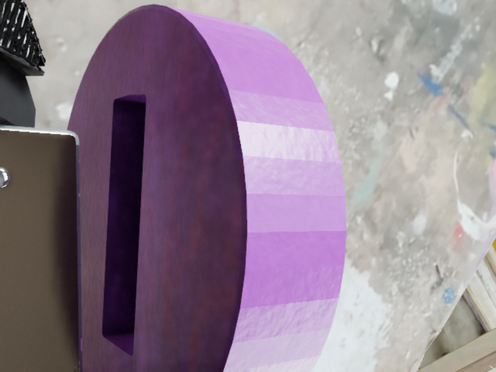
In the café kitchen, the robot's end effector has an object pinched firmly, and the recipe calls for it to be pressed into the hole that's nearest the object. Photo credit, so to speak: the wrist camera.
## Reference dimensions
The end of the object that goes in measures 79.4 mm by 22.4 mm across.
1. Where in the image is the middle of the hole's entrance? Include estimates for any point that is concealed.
(122, 221)
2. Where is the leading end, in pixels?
(72, 259)
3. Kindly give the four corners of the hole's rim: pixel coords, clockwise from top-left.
(113, 97), (146, 92), (132, 357), (101, 335)
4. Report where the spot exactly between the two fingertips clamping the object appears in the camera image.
(40, 260)
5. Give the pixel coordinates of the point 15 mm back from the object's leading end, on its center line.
(24, 262)
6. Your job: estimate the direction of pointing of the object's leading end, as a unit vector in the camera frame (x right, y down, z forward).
[0.78, 0.02, 0.63]
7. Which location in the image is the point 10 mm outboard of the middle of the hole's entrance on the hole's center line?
(93, 221)
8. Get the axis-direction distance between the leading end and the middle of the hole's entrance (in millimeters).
15.8
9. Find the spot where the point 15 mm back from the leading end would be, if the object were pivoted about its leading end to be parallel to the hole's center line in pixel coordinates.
(23, 262)
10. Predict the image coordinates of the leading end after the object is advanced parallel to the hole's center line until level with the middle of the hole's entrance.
(119, 257)
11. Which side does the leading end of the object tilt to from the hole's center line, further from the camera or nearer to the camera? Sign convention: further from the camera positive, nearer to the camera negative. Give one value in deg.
3
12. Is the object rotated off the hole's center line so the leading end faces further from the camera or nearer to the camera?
further
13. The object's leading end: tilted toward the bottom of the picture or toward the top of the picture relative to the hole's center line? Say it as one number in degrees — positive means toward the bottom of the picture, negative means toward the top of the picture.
-1
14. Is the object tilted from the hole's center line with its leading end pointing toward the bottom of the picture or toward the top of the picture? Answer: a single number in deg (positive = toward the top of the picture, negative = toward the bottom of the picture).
1
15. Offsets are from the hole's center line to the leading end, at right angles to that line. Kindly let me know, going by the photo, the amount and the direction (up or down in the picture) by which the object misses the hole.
Down, 12.1 mm
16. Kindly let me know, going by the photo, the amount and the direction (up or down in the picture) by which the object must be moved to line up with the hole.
Up, 12.1 mm
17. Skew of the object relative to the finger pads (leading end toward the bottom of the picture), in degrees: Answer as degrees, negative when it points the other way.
-4
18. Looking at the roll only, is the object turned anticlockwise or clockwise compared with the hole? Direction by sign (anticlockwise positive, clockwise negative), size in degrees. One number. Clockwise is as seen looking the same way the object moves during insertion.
8
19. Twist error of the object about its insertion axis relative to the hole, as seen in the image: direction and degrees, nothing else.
counterclockwise 8°
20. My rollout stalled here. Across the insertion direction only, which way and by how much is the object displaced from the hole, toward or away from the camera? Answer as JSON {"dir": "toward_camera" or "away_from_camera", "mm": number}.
{"dir": "away_from_camera", "mm": 2.7}
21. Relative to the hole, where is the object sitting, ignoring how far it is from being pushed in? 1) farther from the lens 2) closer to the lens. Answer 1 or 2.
1
